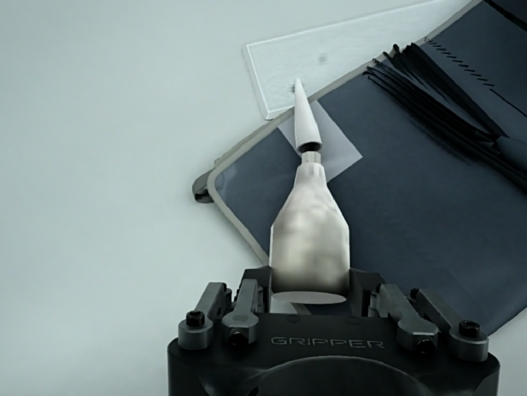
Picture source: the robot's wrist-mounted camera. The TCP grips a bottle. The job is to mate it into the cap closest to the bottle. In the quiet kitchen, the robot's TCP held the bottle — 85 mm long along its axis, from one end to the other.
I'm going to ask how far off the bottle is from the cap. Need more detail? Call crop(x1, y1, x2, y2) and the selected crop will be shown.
crop(250, 120, 350, 220)
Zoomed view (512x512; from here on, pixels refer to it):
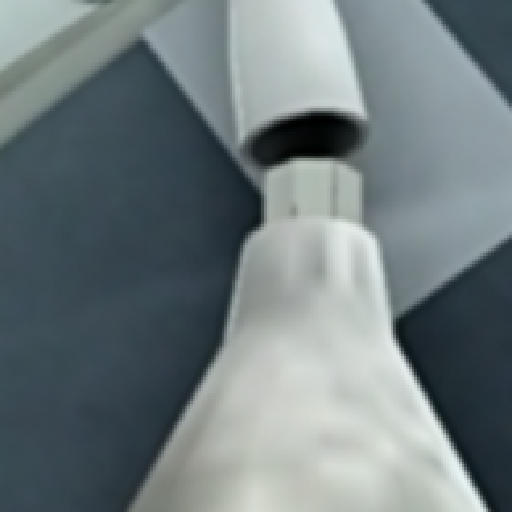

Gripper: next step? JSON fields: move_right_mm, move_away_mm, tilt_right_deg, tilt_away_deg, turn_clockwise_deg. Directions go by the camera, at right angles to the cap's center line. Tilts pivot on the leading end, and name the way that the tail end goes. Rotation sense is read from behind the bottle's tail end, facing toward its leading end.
{"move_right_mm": 0.0, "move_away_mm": -0.7, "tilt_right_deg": 10, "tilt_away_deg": 2, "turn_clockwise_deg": 0}
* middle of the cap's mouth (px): (304, 142)
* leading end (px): (312, 181)
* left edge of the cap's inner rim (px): (249, 153)
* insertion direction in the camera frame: [-0.12, -0.92, 0.37]
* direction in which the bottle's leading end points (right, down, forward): [0.06, -0.92, 0.38]
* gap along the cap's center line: 5.0 mm
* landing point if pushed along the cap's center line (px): (305, 144)
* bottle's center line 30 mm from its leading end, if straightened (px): (354, 415)
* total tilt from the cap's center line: 10 degrees
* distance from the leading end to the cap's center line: 0.7 mm
